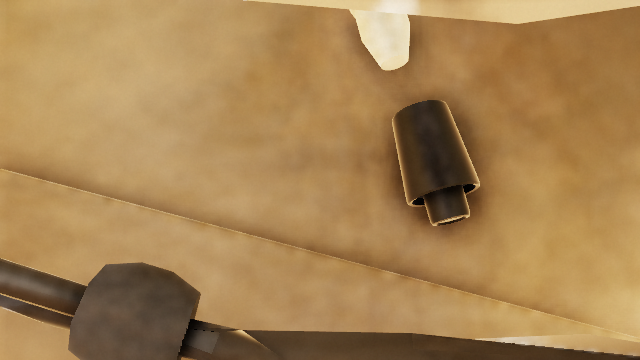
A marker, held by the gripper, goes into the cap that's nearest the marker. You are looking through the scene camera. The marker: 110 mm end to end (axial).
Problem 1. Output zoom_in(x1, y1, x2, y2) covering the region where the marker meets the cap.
zoom_in(350, 0, 520, 170)
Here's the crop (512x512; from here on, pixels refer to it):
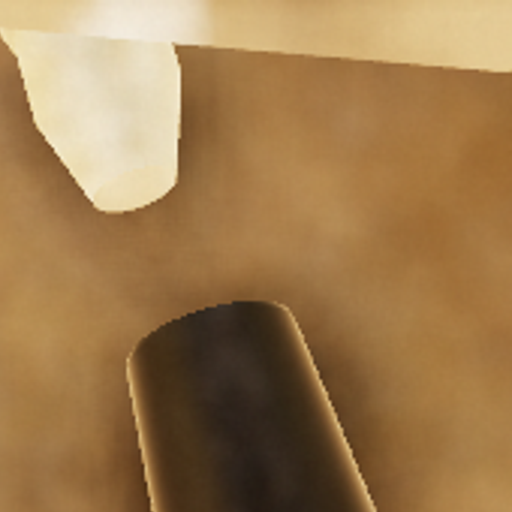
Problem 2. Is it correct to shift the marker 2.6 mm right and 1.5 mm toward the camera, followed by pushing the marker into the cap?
Yes. It's already straight, so go ahead.
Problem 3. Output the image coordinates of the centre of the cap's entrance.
[209, 342]
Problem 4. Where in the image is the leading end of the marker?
[134, 189]
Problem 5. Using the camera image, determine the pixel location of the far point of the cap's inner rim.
[215, 368]
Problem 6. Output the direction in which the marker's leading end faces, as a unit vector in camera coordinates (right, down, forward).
[0.22, 0.94, -0.27]
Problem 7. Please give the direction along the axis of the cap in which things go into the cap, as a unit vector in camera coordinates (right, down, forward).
[0.21, 0.94, -0.28]
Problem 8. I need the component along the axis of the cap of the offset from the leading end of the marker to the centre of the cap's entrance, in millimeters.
17.4 mm
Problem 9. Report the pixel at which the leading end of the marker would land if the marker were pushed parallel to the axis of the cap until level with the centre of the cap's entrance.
[182, 356]
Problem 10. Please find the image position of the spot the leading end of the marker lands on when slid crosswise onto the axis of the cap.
[159, 173]
